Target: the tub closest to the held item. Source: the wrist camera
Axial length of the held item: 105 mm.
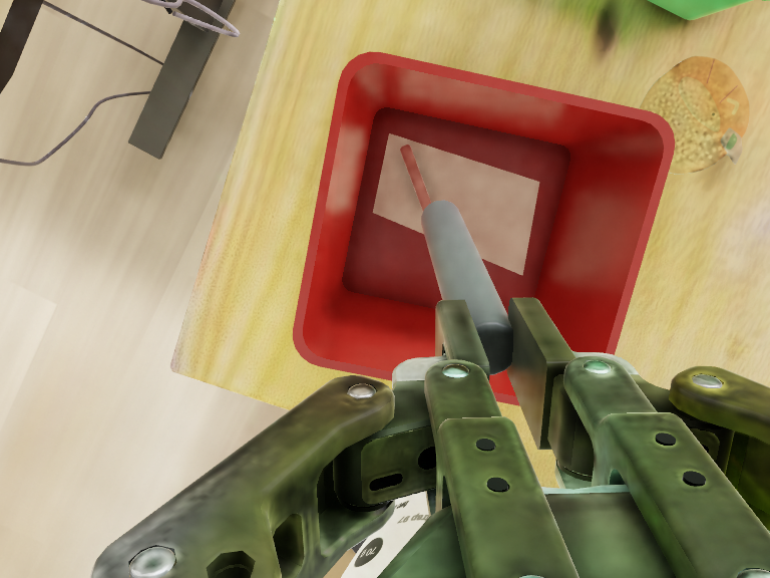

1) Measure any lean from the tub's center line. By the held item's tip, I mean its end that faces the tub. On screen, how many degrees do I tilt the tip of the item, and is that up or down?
13°, down
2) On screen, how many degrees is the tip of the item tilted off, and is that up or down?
13°, up
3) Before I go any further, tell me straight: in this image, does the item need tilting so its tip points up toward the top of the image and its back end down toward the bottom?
No
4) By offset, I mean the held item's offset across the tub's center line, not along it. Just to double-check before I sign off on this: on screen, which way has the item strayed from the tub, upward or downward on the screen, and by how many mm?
Upward, 11.3 mm
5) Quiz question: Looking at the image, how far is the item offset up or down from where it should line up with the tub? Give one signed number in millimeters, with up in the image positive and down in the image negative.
+11.3 mm
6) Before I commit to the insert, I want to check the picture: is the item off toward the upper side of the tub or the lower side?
It's off toward the upper side in the picture.
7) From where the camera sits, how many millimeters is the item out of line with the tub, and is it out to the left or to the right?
15.9 mm, to the left
